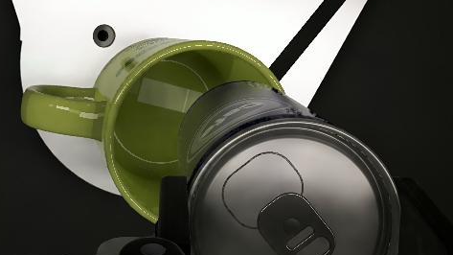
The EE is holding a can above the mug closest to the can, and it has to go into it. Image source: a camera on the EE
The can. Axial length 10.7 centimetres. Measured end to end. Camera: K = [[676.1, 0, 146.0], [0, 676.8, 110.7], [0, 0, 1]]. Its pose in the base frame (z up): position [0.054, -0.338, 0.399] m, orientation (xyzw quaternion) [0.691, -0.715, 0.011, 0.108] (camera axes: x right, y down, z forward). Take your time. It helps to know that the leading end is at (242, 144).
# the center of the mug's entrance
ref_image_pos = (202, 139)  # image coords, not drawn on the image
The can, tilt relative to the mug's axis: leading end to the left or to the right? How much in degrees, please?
Right, 12 degrees
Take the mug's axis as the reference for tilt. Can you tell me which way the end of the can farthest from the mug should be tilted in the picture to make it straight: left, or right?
Right
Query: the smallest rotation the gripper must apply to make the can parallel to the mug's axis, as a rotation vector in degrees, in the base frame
[12, 0, 0]
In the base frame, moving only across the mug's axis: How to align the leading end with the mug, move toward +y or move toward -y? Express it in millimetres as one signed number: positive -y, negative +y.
-7
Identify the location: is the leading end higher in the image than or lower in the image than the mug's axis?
Higher
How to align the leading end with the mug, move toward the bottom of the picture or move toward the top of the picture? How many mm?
Down, 4 mm
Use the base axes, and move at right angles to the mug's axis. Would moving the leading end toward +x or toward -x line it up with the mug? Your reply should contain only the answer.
-x
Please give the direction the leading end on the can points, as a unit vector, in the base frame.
[-0.01, -0.20, -0.98]
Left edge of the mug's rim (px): (112, 141)
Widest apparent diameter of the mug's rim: 181 px
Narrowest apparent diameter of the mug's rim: 172 px
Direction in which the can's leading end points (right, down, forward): [0.03, -0.13, 0.99]
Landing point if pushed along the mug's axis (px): (217, 130)
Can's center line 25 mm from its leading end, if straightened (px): (264, 157)
